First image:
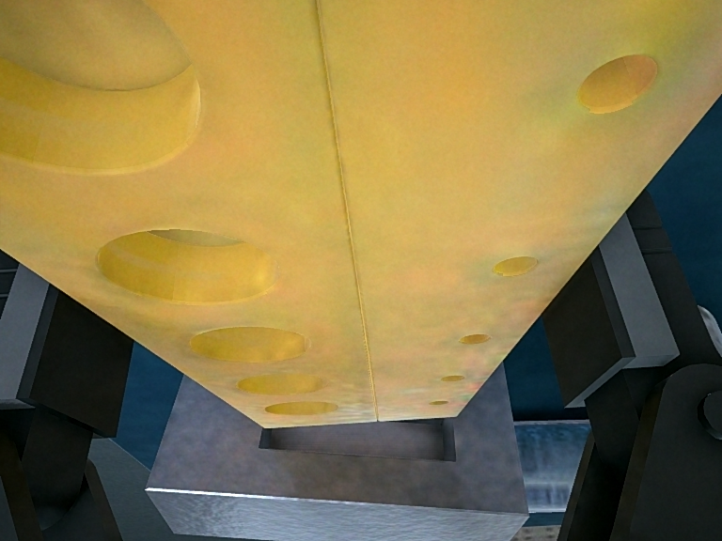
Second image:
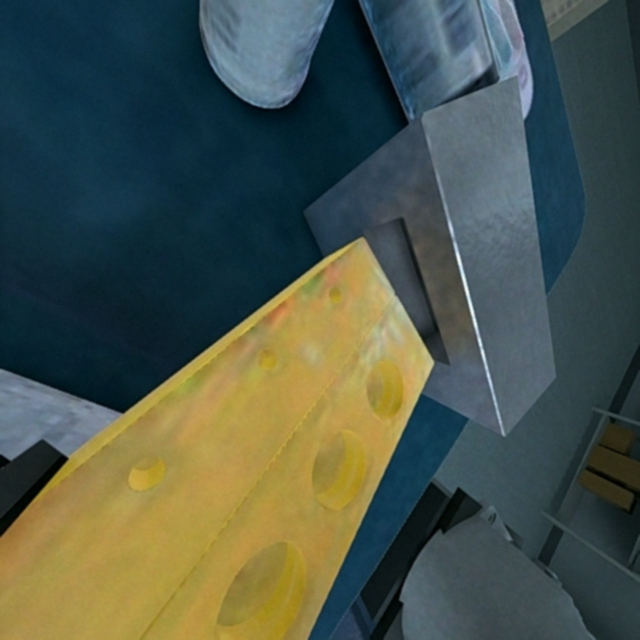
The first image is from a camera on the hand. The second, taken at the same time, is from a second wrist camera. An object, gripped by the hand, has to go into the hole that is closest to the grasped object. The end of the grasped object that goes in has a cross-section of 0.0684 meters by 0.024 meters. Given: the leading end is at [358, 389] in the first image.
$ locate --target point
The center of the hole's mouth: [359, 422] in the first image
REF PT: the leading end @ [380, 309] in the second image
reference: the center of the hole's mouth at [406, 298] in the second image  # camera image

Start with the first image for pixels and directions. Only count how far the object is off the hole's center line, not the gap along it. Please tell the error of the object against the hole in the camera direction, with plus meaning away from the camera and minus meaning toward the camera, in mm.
+7.9 mm
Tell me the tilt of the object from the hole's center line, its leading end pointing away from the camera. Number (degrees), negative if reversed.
+19.2
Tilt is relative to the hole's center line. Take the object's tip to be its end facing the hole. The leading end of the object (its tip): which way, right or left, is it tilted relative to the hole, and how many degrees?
Right, 3.7°
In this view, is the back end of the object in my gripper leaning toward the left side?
Yes
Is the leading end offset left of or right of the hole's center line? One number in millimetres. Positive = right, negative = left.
-1.2
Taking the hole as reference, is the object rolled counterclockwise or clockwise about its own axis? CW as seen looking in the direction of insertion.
counterclockwise
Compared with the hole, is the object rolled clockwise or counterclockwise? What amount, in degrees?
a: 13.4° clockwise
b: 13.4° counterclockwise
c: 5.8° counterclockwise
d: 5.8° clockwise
c
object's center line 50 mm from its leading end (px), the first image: [349, 350]
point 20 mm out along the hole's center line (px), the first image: [361, 393]
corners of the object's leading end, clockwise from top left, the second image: [326, 256], [364, 235], [435, 362], [392, 361]
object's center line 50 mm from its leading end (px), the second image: [319, 390]
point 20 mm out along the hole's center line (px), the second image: [374, 321]
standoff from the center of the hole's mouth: 9.7 mm
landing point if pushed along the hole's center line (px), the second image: [395, 299]
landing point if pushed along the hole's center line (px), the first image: [357, 402]
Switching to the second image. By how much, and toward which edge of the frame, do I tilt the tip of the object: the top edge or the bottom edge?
12.5° toward the bottom edge
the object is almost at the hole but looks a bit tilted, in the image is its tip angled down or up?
its tip is angled up.
